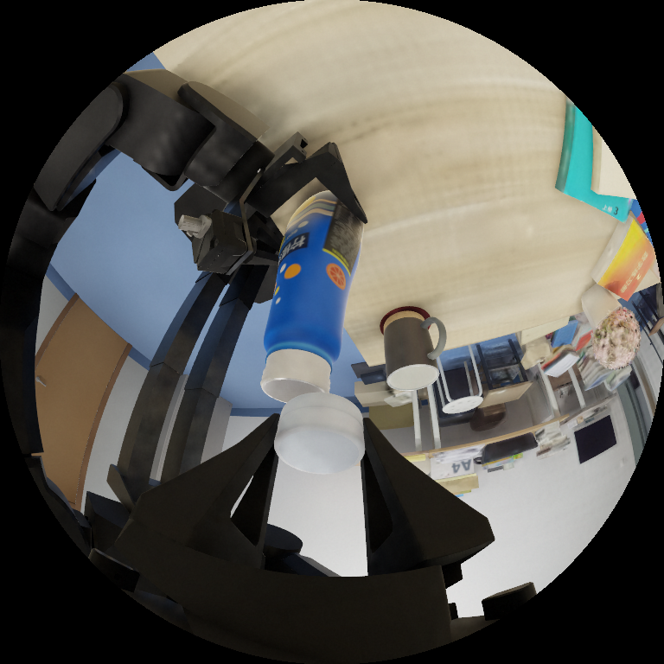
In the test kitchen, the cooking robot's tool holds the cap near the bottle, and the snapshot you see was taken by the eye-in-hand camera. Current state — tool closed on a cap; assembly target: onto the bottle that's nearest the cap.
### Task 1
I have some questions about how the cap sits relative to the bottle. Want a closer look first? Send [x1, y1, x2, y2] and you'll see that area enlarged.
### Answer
[210, 310, 400, 500]
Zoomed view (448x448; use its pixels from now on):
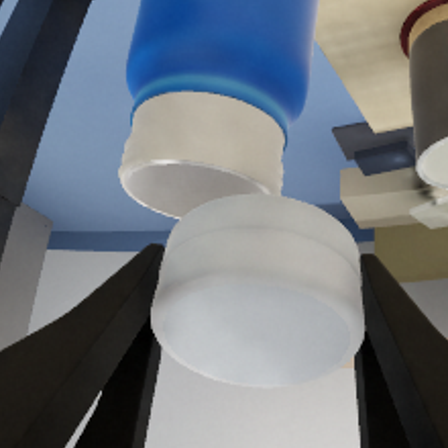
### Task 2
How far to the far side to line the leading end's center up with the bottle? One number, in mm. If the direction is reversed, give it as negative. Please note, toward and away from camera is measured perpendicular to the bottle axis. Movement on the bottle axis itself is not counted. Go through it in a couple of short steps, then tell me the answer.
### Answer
Leading end at (262, 263), bottle at (198, 196)
Gap along the axis ≈ 11.6 mm
Pushed straight on, it lands at (266, 213)
Its miss has a component of 8.5 px to the far side
Scale that way ≈ 1.7 px/mm
Offset = 8.5 / 1.7 = 5.0 mm
Answer: -5.0
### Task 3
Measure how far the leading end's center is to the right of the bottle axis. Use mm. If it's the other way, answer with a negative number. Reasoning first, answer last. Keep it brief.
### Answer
Leading end at (262, 263), bottle at (198, 196)
Gap along the axis ≈ 11.6 mm
Pushed straight on, it lands at (266, 213)
Its miss has a component of 70.2 px right
Scale that way ≈ 4.62 px/mm
Offset = 70.2 / 4.62 = 15.2 mm
Answer: +15.2
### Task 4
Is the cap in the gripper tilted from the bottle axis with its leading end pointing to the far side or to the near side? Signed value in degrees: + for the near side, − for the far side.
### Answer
-25
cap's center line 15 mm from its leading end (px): (257, 319)
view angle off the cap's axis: 49°
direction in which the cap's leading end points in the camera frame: [0.02, -0.44, 0.90]
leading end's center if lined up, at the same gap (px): (190, 247)
